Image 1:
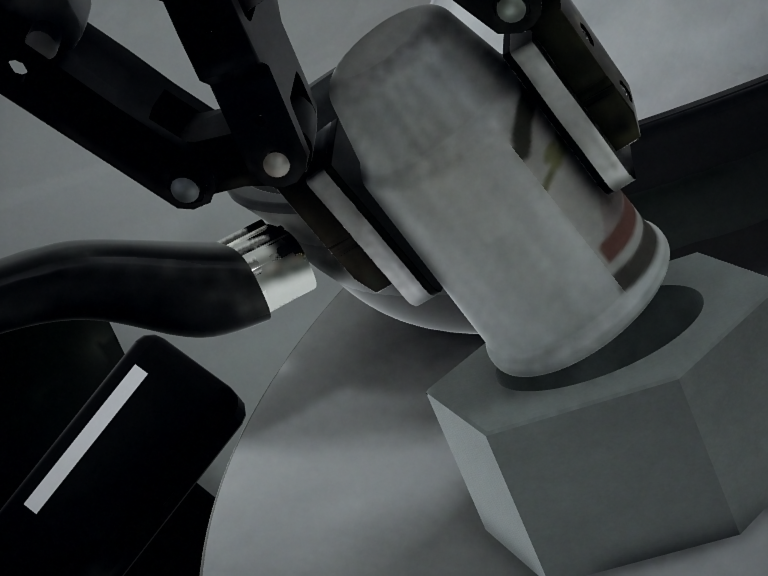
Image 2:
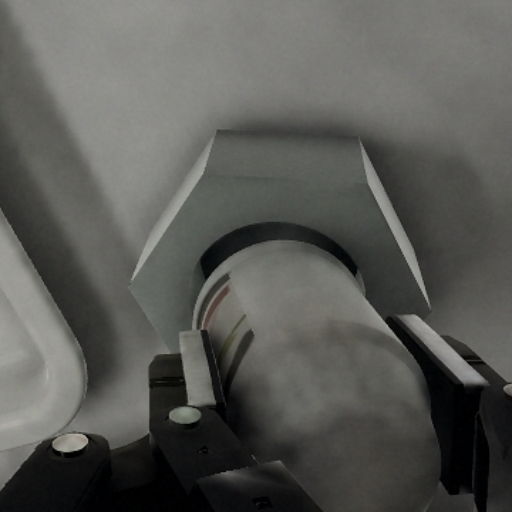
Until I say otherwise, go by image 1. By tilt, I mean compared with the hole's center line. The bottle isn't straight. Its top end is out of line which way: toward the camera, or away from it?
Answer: toward
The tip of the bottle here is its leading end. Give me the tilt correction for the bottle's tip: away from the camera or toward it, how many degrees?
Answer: Toward the camera, 10°
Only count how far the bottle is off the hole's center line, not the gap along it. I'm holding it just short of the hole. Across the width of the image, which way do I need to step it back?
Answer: To the right.
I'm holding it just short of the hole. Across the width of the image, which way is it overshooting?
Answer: To the left.
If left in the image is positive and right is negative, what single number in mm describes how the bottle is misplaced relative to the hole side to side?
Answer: +0.6 mm
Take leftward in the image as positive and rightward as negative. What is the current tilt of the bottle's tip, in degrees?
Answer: -14°
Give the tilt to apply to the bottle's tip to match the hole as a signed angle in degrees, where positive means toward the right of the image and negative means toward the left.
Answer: -14°
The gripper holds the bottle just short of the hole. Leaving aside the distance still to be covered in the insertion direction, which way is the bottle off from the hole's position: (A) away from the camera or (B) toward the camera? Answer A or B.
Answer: A
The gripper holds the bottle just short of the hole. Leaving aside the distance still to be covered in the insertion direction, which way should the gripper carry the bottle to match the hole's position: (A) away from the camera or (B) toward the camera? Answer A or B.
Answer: B
